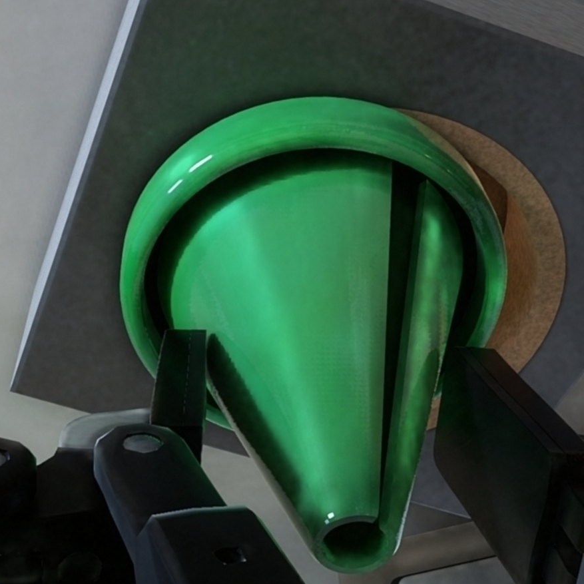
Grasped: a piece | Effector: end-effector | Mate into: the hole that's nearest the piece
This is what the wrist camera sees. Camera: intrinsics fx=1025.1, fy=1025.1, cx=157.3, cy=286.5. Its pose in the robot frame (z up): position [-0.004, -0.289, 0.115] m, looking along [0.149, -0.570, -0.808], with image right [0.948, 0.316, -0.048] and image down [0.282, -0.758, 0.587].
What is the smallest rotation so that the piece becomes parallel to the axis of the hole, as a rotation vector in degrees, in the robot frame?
[3, 0, 0]

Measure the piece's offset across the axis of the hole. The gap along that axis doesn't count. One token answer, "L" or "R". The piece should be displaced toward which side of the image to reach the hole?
R

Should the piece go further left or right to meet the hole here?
right

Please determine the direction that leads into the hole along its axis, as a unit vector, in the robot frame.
[0.00, 0.00, -1.00]

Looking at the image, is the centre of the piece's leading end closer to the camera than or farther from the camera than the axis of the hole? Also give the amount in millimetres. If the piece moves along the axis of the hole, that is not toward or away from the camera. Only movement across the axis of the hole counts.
9 mm closer

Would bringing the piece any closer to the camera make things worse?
Yes

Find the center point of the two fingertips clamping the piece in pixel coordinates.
[319, 386]

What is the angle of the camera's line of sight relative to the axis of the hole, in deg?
37

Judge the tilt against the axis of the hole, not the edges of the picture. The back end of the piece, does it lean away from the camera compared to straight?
No

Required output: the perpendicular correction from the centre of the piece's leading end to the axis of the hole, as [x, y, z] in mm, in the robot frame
[11.1, -4.5, 0.0]

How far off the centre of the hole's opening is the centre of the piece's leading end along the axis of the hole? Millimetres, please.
2 mm

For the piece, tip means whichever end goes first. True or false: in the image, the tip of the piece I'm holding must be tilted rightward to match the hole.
True

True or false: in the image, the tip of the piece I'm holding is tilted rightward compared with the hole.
False

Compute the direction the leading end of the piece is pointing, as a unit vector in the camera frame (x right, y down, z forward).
[0.03, -0.55, 0.84]

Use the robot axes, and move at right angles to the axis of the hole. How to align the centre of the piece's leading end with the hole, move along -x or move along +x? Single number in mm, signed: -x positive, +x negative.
-11

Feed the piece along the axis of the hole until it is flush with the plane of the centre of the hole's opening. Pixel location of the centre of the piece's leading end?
[305, 262]

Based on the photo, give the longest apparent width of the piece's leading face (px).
374

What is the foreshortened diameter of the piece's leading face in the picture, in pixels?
312

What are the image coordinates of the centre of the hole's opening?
[349, 296]

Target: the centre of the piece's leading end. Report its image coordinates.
[306, 268]

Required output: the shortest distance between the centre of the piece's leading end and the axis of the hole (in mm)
12
